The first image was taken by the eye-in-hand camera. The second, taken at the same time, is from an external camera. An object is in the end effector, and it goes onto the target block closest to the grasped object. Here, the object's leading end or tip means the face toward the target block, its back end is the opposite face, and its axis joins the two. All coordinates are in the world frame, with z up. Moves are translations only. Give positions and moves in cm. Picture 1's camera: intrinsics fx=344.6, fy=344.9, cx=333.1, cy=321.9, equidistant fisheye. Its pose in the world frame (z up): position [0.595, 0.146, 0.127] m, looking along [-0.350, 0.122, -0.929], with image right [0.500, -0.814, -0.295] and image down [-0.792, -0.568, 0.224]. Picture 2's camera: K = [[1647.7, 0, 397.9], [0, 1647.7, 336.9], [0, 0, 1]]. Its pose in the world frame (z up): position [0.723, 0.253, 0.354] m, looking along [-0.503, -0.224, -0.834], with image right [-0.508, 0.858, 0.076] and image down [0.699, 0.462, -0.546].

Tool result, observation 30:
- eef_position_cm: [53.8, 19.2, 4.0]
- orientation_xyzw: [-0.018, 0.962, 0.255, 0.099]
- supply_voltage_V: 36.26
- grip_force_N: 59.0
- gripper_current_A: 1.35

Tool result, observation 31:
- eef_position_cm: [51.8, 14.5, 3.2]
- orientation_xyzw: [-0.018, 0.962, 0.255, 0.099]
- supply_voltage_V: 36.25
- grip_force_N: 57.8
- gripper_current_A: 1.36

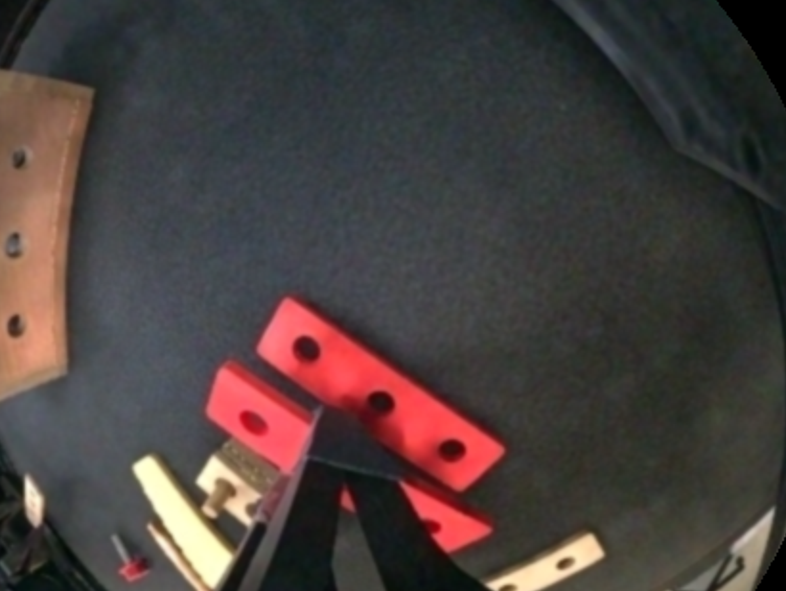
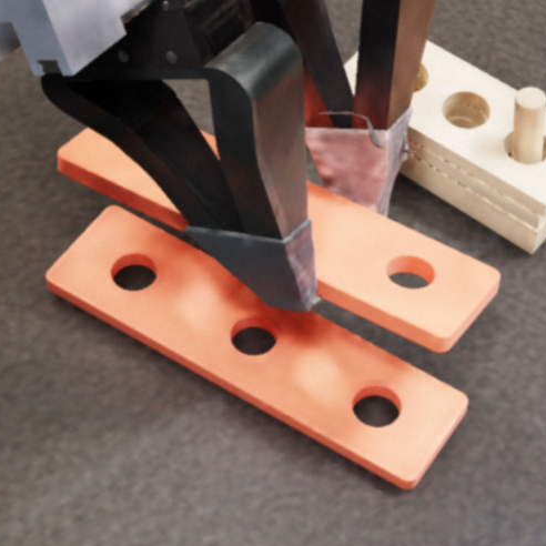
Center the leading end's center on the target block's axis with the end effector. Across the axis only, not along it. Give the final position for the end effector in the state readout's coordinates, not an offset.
[53.2, 14.8, 3.2]

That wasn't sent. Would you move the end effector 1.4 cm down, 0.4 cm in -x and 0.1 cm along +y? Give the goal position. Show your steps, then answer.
Now at [51.8, 14.5, 3.2]
Move by [-0.4, 0.1, -1.4]
x: 51.8 - 0.4 = 51.4
y: 14.5 + 0.1 = 14.6
z: 3.2 - 1.4 = 1.8
Answer: [51.4, 14.6, 1.8]

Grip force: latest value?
57.8 N

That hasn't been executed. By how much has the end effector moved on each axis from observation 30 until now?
[-2.0, -4.7, -0.8]
